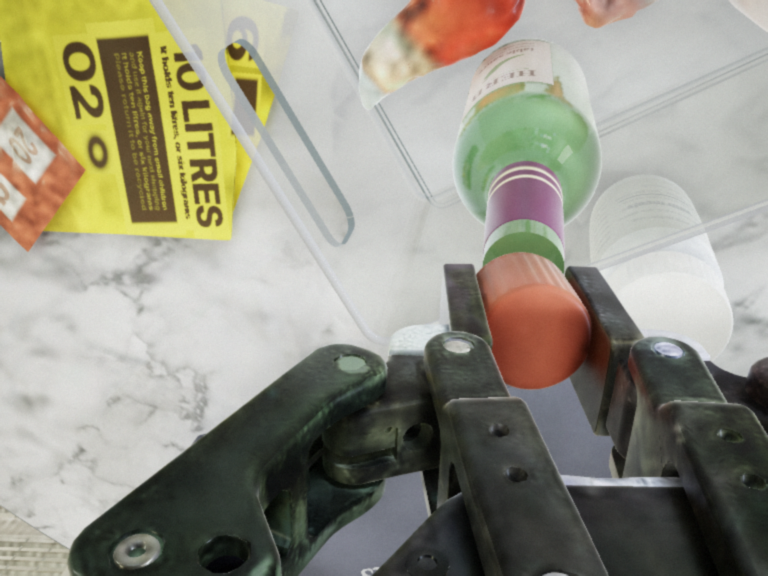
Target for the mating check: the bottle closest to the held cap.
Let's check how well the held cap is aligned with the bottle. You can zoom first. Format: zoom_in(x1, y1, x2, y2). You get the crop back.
zoom_in(390, 200, 640, 450)
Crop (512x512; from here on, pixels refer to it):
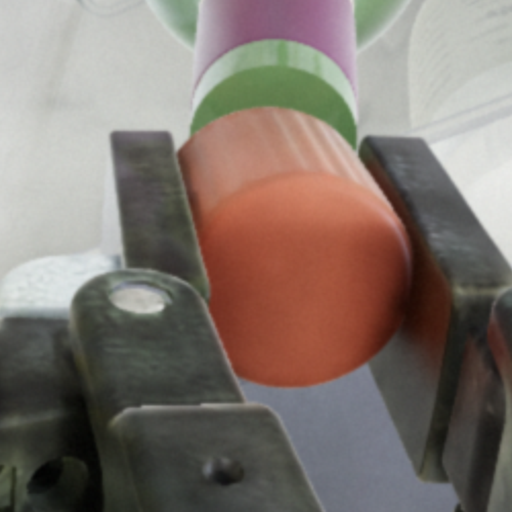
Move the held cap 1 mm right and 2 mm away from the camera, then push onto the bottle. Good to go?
No. Tilt the held cap's rear end 10° left and 9° away from the camera, pivoting on its leading end. Then make that move, and slide it straight on.
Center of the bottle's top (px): (272, 140)
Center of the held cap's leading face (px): (261, 207)
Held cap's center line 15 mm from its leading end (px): (285, 260)
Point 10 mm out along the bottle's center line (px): (271, 180)
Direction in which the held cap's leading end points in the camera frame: [0.01, -0.35, 0.94]
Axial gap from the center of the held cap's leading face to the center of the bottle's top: 19 mm
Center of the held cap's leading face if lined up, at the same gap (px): (270, 221)
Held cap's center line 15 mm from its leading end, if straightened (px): (258, 281)
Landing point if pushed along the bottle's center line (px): (264, 127)
